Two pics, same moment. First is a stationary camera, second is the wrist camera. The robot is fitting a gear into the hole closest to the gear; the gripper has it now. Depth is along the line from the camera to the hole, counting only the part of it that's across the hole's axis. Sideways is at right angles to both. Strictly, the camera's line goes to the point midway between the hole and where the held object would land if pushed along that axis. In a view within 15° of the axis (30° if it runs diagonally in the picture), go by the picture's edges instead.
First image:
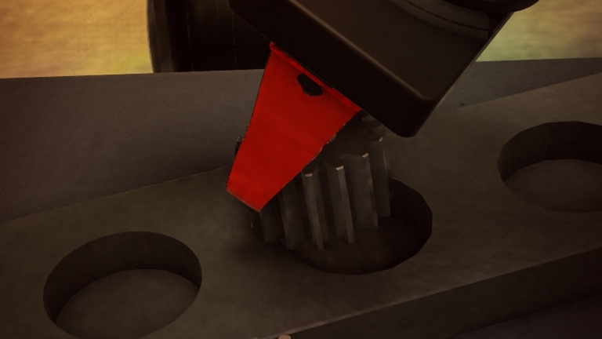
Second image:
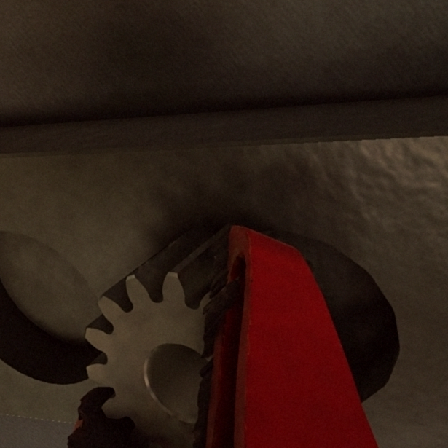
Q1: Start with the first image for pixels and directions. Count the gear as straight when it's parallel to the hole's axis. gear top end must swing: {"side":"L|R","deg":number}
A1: {"side":"R","deg":4}
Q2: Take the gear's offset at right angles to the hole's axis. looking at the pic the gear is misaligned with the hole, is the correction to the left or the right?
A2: to the right
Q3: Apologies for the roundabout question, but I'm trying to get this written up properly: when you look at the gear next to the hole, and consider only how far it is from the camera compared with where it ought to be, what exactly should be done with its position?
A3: Move it closer to the camera
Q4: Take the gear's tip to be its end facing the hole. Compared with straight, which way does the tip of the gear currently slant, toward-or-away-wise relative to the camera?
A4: Toward the camera
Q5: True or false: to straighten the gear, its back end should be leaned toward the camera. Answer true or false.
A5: true
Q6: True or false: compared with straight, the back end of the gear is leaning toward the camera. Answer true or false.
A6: false
